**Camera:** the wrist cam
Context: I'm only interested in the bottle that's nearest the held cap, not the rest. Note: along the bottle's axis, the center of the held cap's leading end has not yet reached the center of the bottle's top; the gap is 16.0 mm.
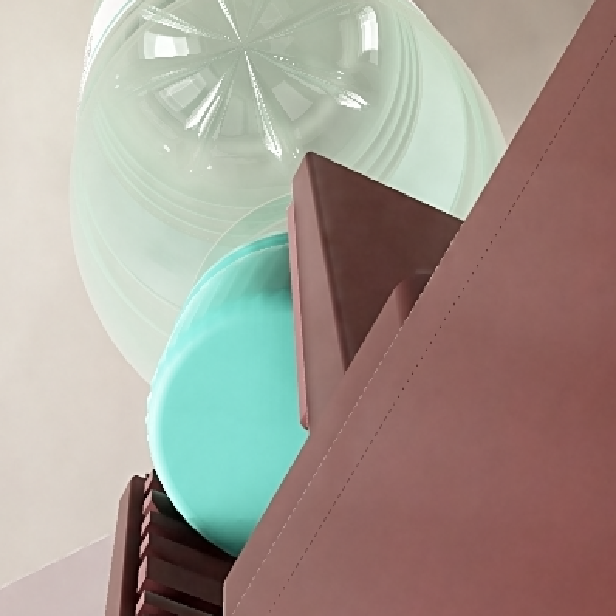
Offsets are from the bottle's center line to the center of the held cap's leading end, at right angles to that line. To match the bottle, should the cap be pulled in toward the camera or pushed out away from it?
Pushed out
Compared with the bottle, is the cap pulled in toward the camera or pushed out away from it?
Pulled in
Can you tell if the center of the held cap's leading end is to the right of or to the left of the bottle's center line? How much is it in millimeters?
Left, 2 mm
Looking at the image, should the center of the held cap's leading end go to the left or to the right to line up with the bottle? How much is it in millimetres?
Right, 2 mm
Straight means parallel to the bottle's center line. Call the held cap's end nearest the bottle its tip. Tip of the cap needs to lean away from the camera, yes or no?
Yes
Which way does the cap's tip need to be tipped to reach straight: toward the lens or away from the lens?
Away from the lens, by 2.1°.
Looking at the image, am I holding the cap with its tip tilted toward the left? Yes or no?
No
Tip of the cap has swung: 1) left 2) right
2
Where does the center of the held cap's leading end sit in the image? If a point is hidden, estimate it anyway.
[324, 371]
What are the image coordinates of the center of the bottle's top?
[331, 332]
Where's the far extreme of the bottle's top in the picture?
[369, 461]
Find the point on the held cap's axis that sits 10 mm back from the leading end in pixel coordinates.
[311, 412]
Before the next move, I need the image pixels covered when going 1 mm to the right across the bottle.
8.7
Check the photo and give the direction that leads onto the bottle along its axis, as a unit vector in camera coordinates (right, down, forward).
[-0.11, -0.34, 0.94]
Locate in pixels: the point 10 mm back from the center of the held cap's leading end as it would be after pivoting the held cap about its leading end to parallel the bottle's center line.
[333, 403]
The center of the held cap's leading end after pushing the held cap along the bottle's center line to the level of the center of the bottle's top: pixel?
[311, 326]
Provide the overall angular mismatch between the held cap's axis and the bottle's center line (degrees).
14.3°
